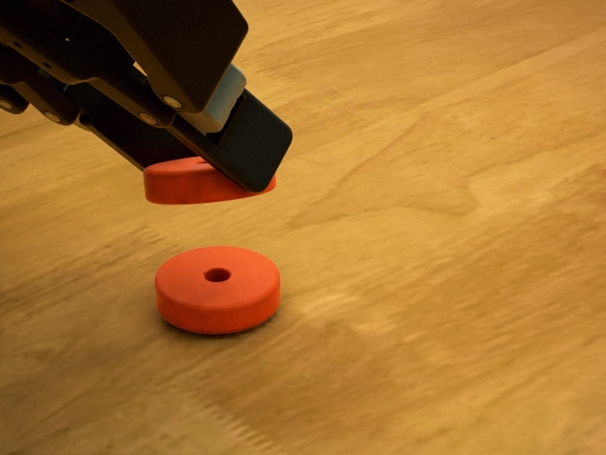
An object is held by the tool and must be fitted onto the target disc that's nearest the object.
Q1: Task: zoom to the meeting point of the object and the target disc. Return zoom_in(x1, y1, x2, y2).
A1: zoom_in(70, 50, 410, 390)
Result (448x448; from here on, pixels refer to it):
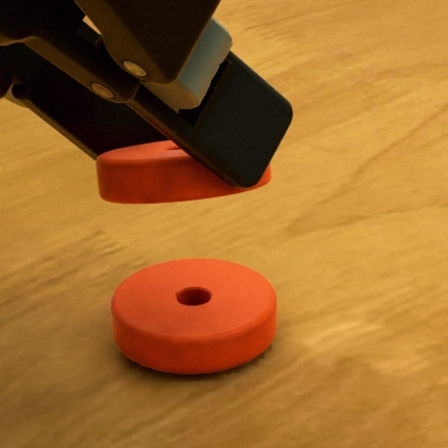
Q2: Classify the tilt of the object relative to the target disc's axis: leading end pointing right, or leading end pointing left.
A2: Right
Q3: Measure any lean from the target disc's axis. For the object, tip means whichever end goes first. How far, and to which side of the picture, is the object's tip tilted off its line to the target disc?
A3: 4° to the right
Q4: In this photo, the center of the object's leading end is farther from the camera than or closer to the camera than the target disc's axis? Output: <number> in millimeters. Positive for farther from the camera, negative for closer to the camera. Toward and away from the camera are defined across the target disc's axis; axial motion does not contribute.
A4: -7.1
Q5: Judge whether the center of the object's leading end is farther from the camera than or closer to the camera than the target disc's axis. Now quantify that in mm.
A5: Closer, 7.1 mm
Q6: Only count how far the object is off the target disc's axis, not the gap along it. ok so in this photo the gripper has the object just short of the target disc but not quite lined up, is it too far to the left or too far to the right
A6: too far to the left
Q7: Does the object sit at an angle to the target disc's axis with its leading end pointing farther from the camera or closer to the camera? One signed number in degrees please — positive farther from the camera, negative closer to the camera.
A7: -20
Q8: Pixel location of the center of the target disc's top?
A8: (193, 296)
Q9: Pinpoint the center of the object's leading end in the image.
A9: (186, 190)
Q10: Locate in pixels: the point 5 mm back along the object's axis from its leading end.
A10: (183, 168)
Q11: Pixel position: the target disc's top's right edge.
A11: (276, 292)
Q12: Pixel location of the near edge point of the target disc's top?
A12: (195, 339)
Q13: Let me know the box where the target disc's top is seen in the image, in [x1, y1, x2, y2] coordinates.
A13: [111, 255, 276, 339]
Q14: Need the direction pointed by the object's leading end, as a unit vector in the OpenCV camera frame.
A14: [0.10, 0.98, 0.15]
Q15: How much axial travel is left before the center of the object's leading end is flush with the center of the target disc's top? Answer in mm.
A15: 30.5 mm
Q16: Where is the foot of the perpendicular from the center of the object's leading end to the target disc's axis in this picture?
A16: (188, 175)
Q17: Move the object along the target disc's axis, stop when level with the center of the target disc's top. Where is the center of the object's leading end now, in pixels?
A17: (191, 312)
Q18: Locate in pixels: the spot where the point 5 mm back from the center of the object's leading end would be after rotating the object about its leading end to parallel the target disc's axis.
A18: (185, 170)
